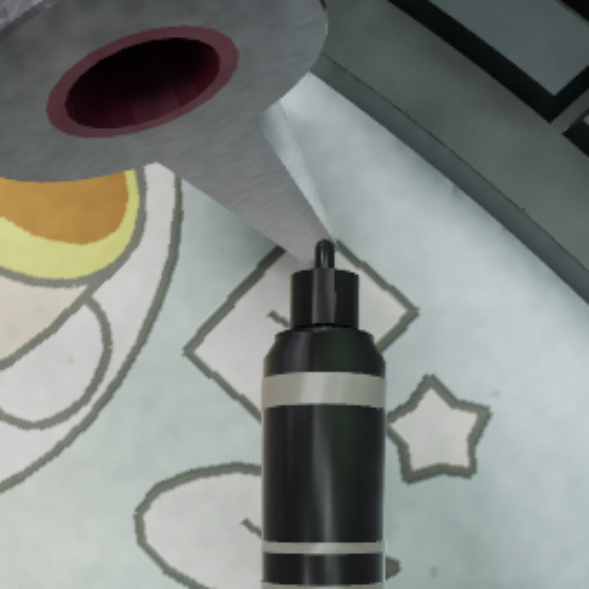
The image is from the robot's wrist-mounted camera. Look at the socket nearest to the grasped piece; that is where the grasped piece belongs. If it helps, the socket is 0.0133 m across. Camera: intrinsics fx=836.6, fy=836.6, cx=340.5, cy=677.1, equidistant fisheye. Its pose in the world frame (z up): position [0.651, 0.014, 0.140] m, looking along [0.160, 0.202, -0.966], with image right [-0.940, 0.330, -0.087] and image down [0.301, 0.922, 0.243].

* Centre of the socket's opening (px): [143, 85]
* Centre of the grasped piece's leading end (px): [325, 239]
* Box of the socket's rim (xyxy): [65, 38, 220, 128]
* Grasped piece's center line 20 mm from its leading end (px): [323, 429]
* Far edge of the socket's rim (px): [161, 116]
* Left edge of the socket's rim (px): [68, 117]
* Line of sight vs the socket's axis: 58.9 degrees
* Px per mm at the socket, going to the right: 12.2
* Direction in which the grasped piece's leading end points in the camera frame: [0.01, -0.98, -0.21]
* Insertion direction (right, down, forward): [-0.33, -0.92, -0.20]
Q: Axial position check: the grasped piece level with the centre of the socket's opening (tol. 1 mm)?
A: No
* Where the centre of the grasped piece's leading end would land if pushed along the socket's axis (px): [283, 133]
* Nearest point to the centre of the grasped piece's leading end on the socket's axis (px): [189, 213]
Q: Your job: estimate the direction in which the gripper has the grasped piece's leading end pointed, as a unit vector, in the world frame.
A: [-0.33, -0.94, -0.04]
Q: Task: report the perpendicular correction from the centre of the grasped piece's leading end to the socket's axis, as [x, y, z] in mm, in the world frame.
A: [9.0, 0.0, 20.5]
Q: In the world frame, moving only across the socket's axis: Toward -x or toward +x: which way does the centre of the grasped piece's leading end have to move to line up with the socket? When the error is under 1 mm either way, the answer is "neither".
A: +x
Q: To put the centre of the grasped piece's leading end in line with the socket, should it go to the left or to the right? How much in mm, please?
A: 10.4 mm left
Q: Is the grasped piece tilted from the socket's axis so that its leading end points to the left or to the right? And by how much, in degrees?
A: 19.6 degrees right
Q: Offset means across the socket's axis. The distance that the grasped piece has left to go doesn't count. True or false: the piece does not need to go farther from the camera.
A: True
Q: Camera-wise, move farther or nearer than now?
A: Nearer
